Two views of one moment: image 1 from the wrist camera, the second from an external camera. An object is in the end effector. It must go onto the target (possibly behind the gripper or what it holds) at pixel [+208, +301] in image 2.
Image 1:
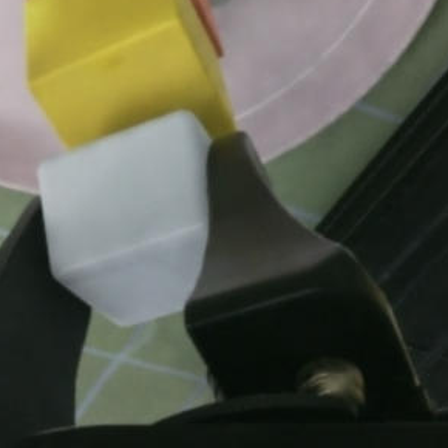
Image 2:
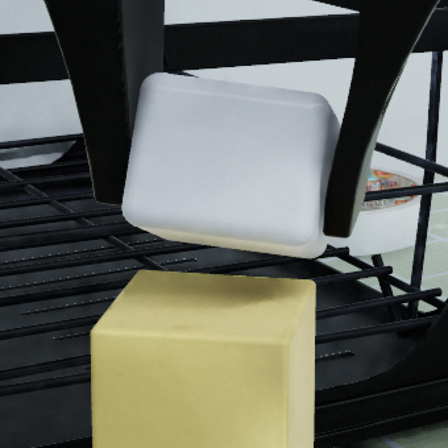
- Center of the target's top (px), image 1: (136, 114)
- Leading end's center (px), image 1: (141, 165)
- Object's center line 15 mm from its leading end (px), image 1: (153, 231)
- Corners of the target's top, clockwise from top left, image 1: (23, 86), (181, 17), (242, 142), (96, 200)
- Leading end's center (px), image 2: (227, 243)
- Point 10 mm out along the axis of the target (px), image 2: (208, 247)
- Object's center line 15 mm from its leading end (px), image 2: (239, 161)
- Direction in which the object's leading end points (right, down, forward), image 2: [-0.13, 0.98, -0.12]
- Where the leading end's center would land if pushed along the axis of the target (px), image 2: (227, 292)
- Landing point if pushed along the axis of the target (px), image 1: (136, 138)
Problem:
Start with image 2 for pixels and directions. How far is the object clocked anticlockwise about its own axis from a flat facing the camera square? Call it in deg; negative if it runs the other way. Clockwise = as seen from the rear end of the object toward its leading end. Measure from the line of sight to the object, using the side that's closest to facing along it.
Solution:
-9
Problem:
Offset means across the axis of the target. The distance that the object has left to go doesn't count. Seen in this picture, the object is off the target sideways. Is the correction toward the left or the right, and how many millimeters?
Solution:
Toward the left, 3.3 mm
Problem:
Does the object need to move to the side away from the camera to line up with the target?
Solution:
No
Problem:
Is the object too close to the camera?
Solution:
No.
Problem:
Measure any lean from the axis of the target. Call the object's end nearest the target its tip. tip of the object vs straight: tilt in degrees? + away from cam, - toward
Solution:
-20°
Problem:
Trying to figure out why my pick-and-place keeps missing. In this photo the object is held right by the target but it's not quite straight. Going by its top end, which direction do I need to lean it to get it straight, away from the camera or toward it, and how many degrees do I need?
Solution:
Toward the camera, 20°
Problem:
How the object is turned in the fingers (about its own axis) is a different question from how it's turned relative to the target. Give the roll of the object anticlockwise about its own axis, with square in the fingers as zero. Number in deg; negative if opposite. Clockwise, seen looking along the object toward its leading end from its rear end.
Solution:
0
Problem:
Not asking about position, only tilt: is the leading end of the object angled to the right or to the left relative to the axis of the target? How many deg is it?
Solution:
8° left
